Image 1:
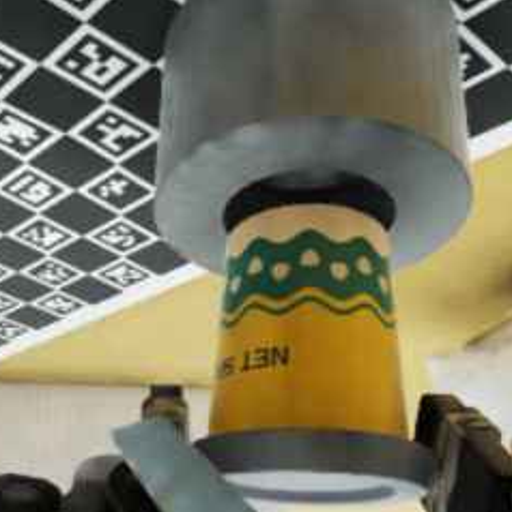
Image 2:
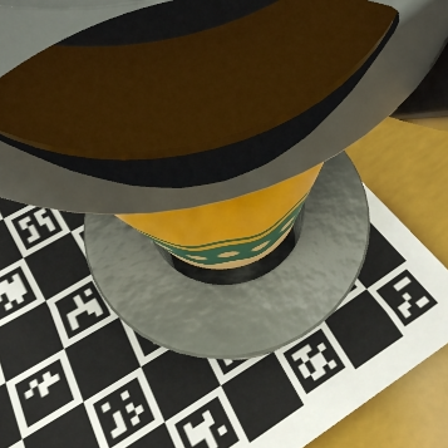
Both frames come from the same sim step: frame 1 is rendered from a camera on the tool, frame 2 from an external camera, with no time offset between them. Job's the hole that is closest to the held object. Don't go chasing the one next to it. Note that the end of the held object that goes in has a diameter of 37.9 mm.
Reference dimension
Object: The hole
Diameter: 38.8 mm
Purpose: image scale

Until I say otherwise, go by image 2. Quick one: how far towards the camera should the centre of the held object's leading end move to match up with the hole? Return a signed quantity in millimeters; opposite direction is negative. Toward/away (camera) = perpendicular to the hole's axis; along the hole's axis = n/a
0.5

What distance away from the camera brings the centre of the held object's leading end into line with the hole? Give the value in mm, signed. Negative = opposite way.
-0.5

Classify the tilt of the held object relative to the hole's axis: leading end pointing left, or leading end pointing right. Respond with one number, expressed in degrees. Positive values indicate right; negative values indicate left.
1

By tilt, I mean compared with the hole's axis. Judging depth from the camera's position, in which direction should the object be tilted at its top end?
Away from the camera's position

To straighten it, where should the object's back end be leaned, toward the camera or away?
It should be leaned away from the camera.

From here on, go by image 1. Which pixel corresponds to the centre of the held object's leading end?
(306, 241)

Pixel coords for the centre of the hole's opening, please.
(307, 219)

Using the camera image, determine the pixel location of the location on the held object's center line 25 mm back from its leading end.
(306, 346)

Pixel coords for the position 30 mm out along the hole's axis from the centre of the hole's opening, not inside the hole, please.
(308, 340)

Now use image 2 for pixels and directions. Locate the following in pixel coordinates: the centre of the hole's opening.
(226, 208)

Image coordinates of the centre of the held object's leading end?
(222, 194)

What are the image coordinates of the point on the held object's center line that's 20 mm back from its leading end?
(209, 143)

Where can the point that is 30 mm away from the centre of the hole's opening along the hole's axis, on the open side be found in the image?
(209, 122)

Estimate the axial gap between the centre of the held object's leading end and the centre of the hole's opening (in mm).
6.0

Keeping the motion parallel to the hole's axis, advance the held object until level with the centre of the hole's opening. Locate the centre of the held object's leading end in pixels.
(224, 206)

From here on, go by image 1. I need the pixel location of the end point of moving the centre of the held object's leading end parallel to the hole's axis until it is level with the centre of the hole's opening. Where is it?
(305, 218)
